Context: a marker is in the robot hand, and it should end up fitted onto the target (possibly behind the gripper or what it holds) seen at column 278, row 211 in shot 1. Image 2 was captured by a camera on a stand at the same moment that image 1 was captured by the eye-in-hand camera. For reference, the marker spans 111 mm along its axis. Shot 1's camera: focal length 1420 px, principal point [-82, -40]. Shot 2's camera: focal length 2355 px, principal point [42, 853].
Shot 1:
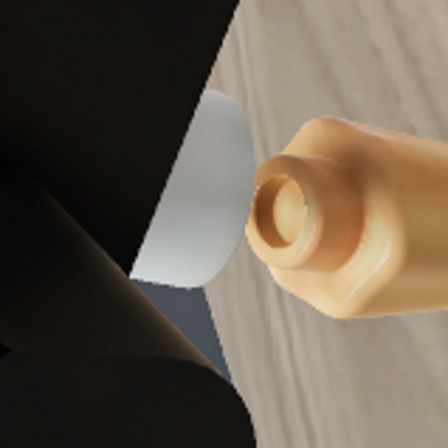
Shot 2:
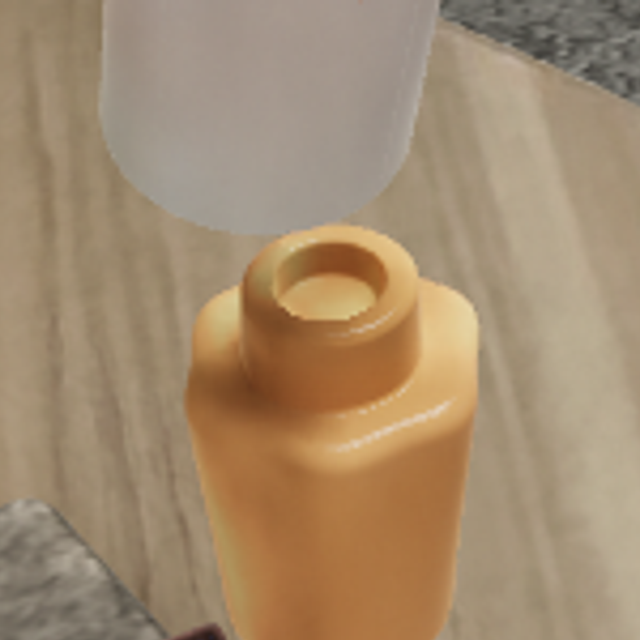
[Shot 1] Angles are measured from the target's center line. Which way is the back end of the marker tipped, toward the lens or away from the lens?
Away from the lens
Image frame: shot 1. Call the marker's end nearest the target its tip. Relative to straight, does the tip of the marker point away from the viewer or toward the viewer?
toward
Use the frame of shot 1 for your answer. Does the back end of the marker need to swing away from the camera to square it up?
No
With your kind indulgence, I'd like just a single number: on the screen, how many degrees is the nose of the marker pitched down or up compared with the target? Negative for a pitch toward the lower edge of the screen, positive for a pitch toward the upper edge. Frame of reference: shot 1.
-6°
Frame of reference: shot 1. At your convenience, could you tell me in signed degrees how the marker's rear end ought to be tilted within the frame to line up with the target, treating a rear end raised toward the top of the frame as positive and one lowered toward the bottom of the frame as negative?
-6°
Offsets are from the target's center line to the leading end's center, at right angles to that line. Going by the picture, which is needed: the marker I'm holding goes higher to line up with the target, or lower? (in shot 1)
lower
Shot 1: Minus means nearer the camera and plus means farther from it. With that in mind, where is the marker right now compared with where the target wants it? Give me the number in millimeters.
-4 mm
